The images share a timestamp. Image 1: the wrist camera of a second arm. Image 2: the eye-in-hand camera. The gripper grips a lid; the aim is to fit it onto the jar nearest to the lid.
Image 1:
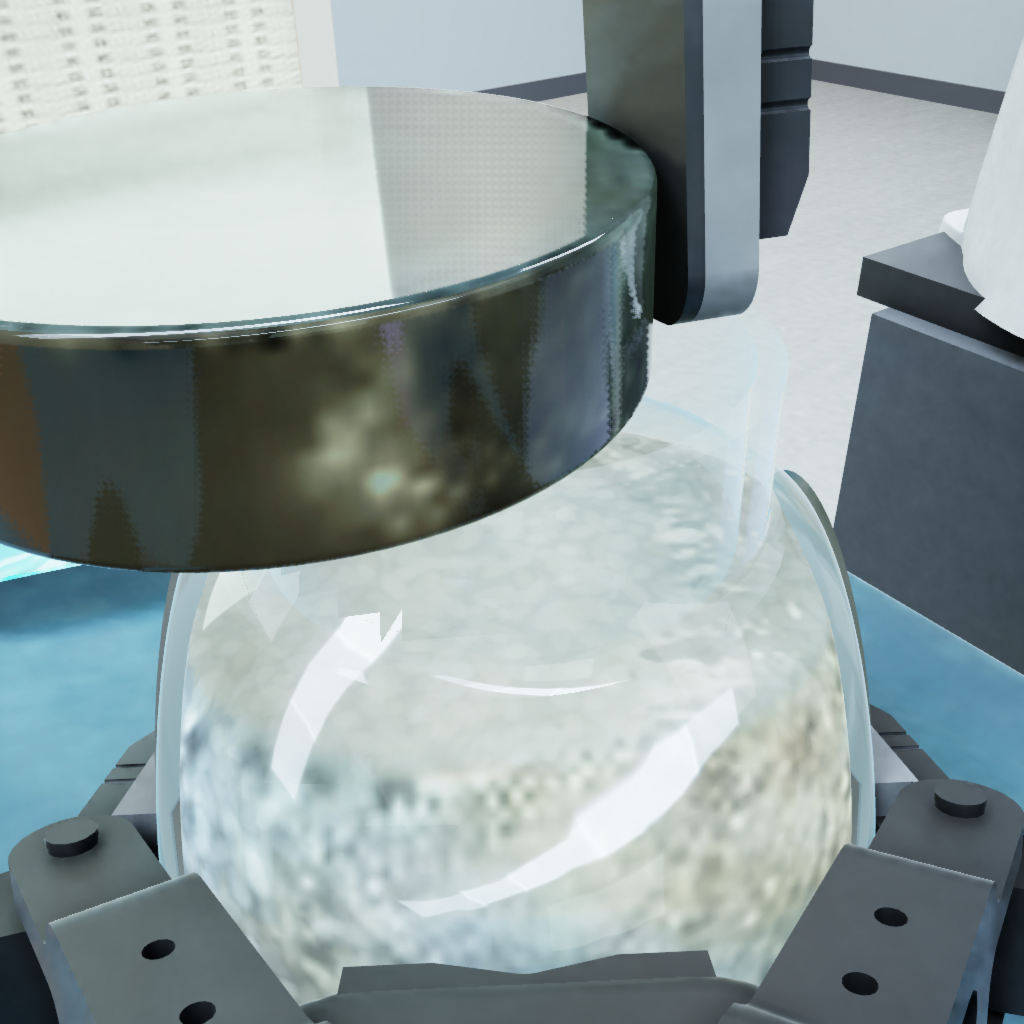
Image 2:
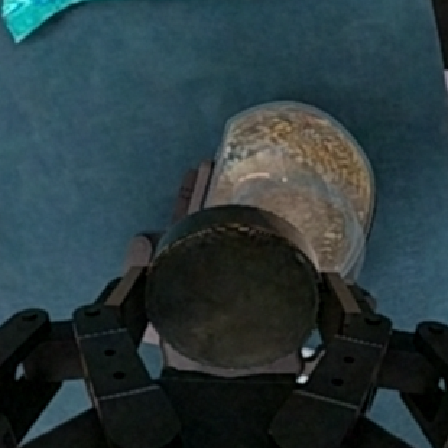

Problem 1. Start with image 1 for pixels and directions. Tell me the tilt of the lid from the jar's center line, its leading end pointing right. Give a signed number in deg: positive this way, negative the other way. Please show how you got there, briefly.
Leading end at (293, 361)
10 mm back along its center line: (276, 256)
If it were straight, that would be at (277, 256)
The difference has a component of 1.3 px left
At about 11.74 px/mm, that's 1.3 / 11.74 = 0.1 mm
Its rear end leans asin(0.1 / 10) = 1° that way, so its leading end points right
Answer: 1
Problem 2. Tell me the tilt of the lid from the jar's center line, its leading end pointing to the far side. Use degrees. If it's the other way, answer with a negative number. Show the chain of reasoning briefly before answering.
If it were straight, the lid would be seen about 66° from end-on
It's seen about 65° from end-on
Its rear end leans 66 - 65 = 1° to the near side, so its leading end points to the far side
Answer: 1
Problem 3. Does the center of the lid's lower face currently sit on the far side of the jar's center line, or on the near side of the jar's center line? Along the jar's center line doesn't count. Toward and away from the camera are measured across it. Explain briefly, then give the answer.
Image 1: leading end at (293, 361), jar at (495, 344)
Image 2: leading end at (234, 280), jar at (290, 258)
Let g be the gap along the axis, d the offset away from image 1's camera, and s the offset to the right in image 1
s ≈ -19.8 mm
In image 1 it looks -1.1 mm out along the axis: 0.91 g + 0.41 d + 0.04 s = -1.1
In image 2 it looks 4.2 mm out along the axis: 0.52 g - 0.77 d + 0.36 s = 4.2
Solving: g = 4.8 mm, d = -11.5 mm
Answer: near side
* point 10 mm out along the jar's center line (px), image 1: (492, 251)
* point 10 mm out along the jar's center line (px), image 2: (293, 272)
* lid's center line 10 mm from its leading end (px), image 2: (234, 296)
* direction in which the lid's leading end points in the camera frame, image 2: [-0.01, -0.47, 0.88]
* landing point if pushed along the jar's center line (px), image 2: (234, 273)
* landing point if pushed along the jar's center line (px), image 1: (299, 408)
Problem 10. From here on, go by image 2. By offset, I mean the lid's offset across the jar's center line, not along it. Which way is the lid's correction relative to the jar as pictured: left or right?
Right
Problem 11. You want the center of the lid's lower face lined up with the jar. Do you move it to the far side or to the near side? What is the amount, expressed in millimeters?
5.0 mm to the near side
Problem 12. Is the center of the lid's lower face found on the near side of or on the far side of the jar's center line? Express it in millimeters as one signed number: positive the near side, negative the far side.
-5.0
